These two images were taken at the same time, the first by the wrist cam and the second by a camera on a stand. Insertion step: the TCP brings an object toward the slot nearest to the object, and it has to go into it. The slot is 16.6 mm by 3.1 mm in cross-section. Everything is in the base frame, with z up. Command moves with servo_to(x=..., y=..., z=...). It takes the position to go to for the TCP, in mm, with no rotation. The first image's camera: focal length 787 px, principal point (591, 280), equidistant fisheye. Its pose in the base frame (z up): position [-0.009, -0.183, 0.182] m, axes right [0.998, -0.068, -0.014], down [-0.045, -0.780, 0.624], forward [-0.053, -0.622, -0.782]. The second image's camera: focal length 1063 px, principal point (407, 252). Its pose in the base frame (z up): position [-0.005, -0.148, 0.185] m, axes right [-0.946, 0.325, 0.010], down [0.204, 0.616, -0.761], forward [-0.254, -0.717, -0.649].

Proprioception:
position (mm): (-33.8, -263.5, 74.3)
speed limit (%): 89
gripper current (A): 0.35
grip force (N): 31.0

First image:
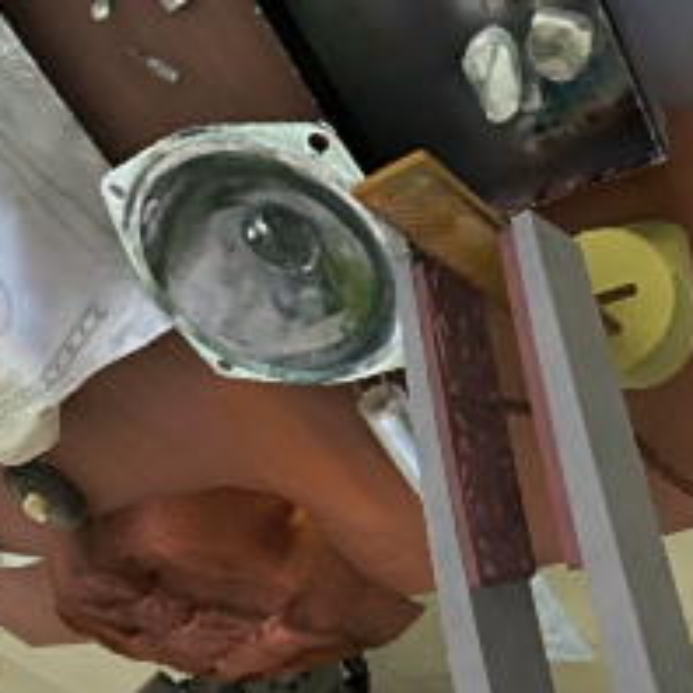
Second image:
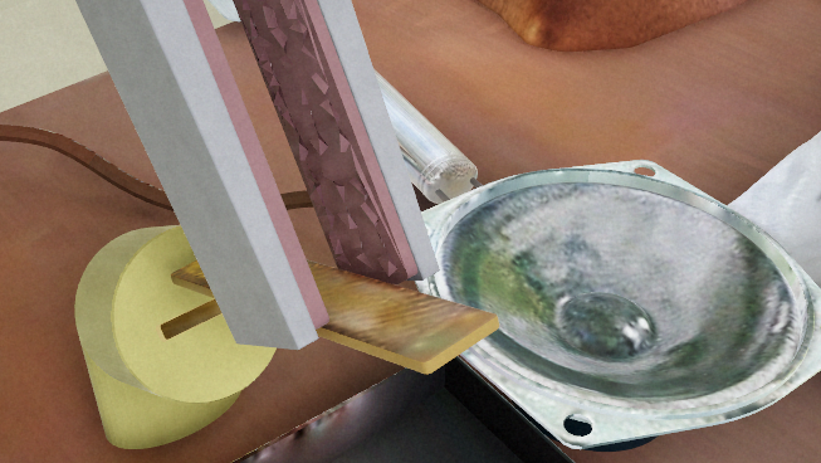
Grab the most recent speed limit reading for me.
89%
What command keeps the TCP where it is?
servo_to(x=-33.8, y=-263.5, z=74.3)
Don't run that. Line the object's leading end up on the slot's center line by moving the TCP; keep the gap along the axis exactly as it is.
servo_to(x=-32.7, y=-257.3, z=66.3)
